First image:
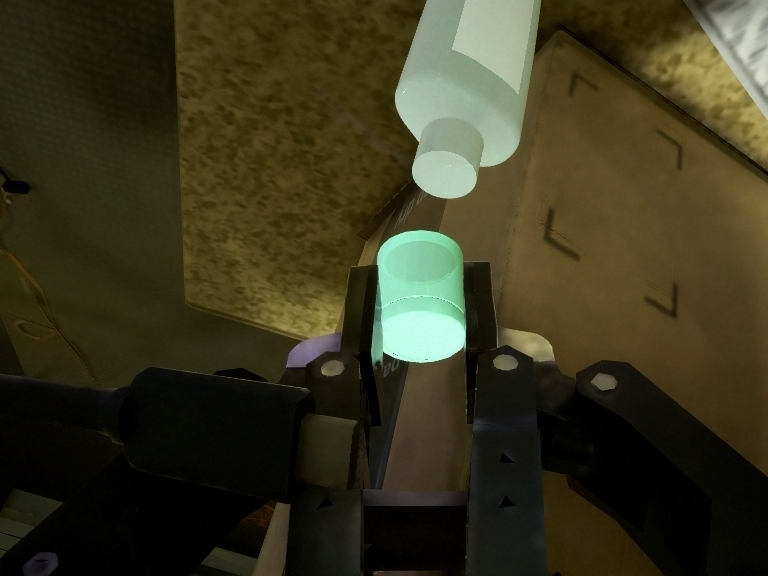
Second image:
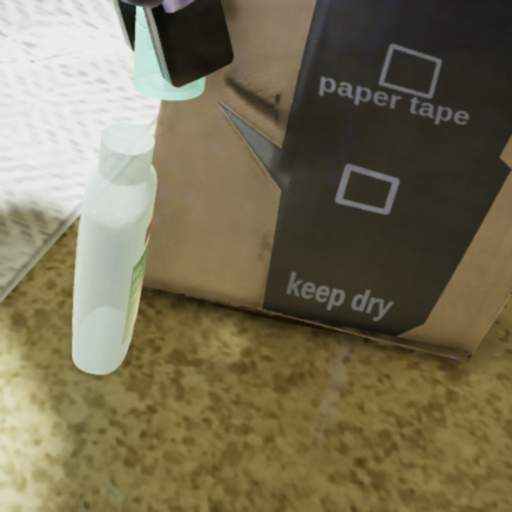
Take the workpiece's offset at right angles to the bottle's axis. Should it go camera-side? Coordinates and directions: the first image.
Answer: Yes.
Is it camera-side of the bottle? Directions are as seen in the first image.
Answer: No.
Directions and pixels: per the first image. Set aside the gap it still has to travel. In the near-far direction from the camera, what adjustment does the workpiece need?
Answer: Move it nearer the camera.
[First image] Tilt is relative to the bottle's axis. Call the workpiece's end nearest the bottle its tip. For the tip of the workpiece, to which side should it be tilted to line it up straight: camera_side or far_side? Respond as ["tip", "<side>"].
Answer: ["tip", "camera_side"]
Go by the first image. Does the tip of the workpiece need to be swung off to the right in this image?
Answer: Yes.
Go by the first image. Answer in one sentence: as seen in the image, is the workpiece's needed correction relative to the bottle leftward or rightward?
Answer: Its needed correction is rightward.
